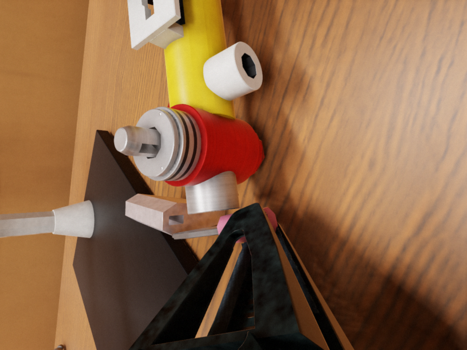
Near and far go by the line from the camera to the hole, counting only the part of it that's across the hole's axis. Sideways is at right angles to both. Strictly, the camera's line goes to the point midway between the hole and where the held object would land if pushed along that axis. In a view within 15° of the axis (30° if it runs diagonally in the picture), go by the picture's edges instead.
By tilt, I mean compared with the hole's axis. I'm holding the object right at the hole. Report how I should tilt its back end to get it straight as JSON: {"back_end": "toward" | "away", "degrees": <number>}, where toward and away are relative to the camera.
{"back_end": "toward", "degrees": 2}
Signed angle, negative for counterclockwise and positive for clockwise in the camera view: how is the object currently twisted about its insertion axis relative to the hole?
-8°
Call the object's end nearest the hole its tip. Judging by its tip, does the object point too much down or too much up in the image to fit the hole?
down
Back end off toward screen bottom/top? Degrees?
Toward screen top, 18°
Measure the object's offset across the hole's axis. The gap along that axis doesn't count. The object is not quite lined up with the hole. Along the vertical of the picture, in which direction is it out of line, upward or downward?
Downward
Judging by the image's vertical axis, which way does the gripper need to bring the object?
Up
